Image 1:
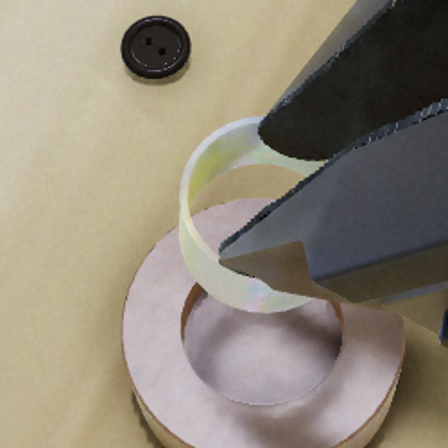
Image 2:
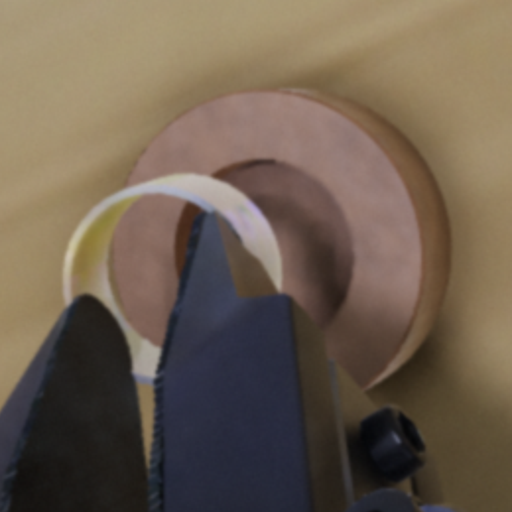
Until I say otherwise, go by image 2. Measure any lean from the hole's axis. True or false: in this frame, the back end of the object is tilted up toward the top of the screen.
False
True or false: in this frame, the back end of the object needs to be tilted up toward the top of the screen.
True
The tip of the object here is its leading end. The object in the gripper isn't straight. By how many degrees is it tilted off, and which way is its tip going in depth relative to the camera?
2.5°, tip away from the camera
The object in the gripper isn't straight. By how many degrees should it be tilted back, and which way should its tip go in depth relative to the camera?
2.5°, tip toward the camera
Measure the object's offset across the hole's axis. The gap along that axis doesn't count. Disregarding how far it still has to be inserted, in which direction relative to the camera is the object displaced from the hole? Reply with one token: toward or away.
toward
